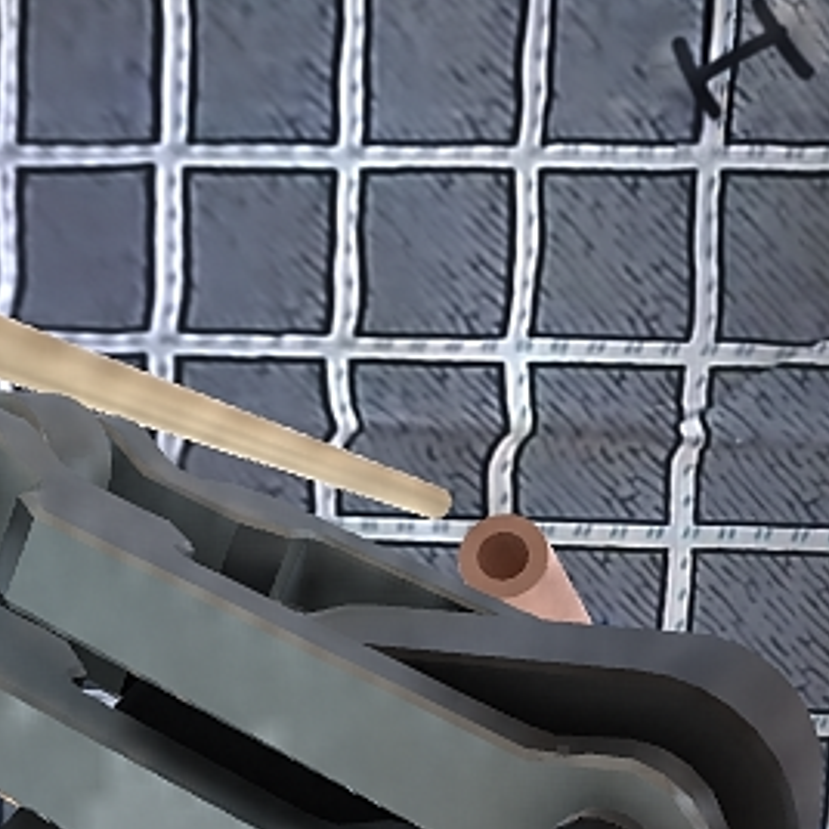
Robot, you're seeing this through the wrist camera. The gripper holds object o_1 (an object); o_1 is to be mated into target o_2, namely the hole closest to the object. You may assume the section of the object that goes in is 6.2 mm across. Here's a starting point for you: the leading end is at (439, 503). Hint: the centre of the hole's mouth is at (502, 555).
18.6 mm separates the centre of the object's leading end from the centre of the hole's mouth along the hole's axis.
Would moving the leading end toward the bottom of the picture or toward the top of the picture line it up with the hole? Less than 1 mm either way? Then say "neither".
Down
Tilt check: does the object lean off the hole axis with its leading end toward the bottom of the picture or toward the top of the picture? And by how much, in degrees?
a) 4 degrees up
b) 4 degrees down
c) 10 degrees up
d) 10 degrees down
c
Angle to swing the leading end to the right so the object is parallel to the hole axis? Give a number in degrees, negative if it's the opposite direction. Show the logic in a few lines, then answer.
Leading end at (439, 503)
50 mm back along its center line: (295, 452)
If it were straight, that would be at (360, 386)
The difference has a component of 73.4 px to the left
At about 6.26 px/mm, that's 73.4 / 6.26 = 11.7 mm
Its tail end leans asin(11.7 / 50) = 14° that way, so its leading end points to the right
Final answer: -14
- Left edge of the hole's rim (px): (477, 559)
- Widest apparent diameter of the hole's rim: 53 px
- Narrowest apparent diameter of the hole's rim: 48 px
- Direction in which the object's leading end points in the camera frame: [0.60, 0.21, 0.77]
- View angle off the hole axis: 23 degrees
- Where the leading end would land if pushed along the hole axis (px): (463, 539)
